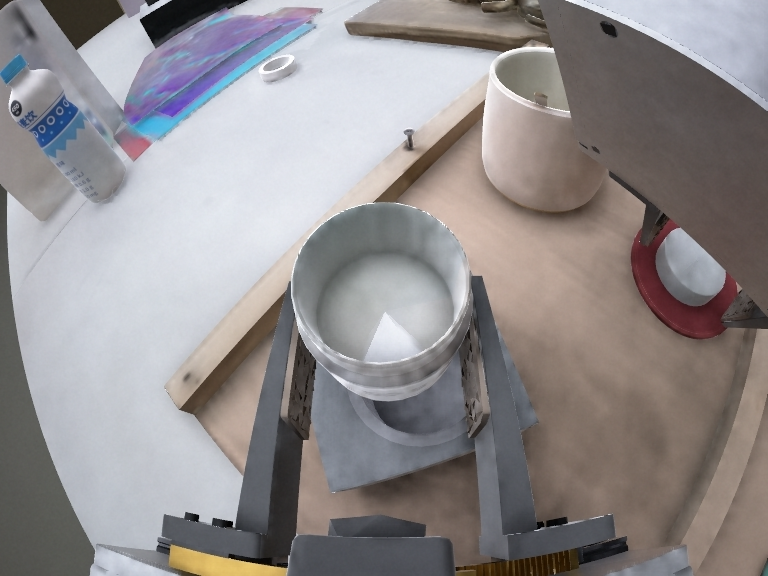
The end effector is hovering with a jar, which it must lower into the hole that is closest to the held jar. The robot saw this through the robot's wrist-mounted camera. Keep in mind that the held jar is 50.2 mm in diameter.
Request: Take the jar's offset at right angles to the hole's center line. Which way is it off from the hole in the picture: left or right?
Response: Left

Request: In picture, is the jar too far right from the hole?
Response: No

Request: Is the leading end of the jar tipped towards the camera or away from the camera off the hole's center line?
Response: Away

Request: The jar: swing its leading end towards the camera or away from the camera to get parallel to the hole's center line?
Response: Towards

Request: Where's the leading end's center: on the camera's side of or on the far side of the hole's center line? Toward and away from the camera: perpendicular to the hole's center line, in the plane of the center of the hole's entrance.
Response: Far side

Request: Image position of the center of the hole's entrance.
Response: [420, 369]

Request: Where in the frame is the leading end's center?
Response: [388, 334]

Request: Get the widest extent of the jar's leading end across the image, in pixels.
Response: 134 px

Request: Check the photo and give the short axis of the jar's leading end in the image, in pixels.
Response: 128 px

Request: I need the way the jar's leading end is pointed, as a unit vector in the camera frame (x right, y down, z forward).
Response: [0.05, 0.40, 0.92]

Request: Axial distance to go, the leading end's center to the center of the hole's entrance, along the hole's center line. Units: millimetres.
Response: 18.6 mm

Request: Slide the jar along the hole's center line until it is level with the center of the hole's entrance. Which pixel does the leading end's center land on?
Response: [395, 350]

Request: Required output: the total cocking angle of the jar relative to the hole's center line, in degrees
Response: 8°

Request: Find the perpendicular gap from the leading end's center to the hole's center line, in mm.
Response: 13.7 mm
